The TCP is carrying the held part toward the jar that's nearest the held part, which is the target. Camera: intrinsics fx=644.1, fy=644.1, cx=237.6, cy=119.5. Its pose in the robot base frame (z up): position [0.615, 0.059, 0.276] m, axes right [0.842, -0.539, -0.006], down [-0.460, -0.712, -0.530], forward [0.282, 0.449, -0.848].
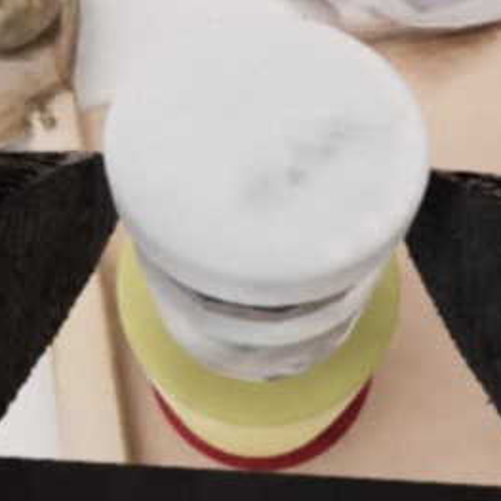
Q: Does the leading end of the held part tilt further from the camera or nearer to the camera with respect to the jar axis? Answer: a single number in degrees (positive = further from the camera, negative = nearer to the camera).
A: -6
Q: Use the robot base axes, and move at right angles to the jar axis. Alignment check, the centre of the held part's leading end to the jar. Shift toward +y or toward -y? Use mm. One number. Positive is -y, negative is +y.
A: 0.7
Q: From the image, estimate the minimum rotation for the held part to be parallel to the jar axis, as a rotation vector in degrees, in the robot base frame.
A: [4, -4, 0]
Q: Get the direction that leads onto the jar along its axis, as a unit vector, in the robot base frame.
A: [0.00, 0.00, -1.00]
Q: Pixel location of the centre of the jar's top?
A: (263, 183)
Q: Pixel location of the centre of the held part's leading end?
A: (264, 157)
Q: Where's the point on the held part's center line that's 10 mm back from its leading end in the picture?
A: (267, 126)
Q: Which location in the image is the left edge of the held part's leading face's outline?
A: (112, 146)
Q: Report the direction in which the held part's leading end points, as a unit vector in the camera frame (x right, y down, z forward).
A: [-0.02, 0.61, 0.79]
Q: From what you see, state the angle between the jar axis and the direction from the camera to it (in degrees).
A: 26 deg
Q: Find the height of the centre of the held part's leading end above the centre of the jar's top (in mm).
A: 9.7 mm
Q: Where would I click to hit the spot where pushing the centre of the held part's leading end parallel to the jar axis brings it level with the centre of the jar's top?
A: (263, 180)
